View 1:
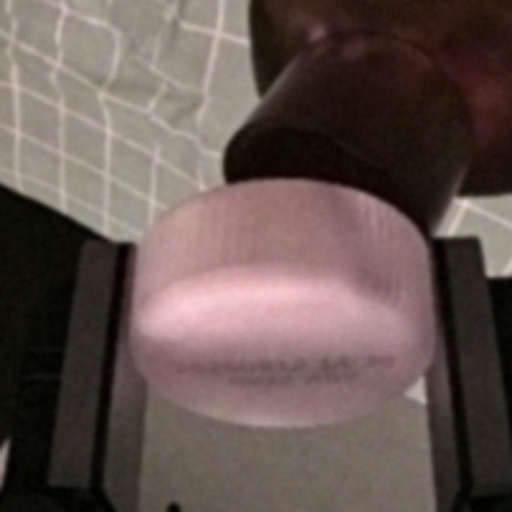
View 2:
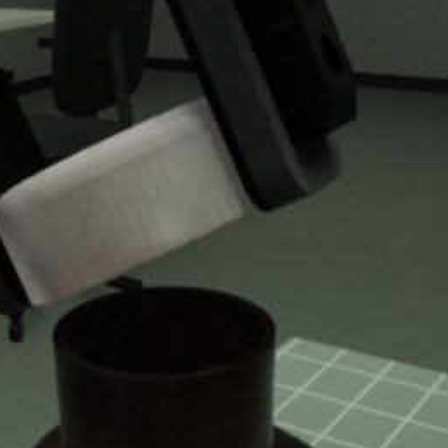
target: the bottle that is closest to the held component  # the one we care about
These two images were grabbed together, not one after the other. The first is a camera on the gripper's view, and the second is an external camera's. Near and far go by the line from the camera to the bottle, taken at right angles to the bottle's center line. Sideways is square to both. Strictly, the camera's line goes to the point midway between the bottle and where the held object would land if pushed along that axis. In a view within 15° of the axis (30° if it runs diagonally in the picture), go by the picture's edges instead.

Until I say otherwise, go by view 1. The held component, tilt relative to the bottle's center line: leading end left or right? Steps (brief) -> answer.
Leading end at [282, 269]
10 mm back along its center line: [282, 330]
If it were straight, that would be at [249, 321]
The difference has a component of 32.8 px right
At about 7.35 px/mm, that's 32.8 / 7.35 = 4.5 mm
Its back end leans asin(4.5 / 10) = 27° that way, so its leading end points left
So: left

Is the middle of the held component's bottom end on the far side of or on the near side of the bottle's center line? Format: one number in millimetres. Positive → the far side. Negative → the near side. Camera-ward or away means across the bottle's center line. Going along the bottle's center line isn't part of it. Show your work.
View 1: leading end at [282, 269], bottle at [322, 207]
View 2: leading end at [159, 247], bottle at [163, 327]
Let g be the gap along the axis, d the offset away from view 1's camera, and s the offset to the right in view 1
s ≈ 0.0 mm
In view 1 it looks 10.5 mm out along the axis: 0.8 g + 0.6 d = 10.5
In view 2 it looks -0.3 mm across the axis (right is positive): 0.7 d - 0.71 s = -0.3
Solving: g = 13.4 mm, d = -0.4 mm
So: -0.4

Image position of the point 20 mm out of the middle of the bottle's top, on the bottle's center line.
[259, 304]

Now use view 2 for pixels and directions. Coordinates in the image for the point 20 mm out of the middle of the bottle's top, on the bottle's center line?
[160, 203]

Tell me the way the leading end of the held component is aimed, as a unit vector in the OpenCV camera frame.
[0.42, 0.90, 0.14]

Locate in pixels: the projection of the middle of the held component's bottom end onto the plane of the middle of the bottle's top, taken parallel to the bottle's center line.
[162, 328]

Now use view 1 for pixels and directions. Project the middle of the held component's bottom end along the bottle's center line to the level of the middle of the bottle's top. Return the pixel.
[323, 206]
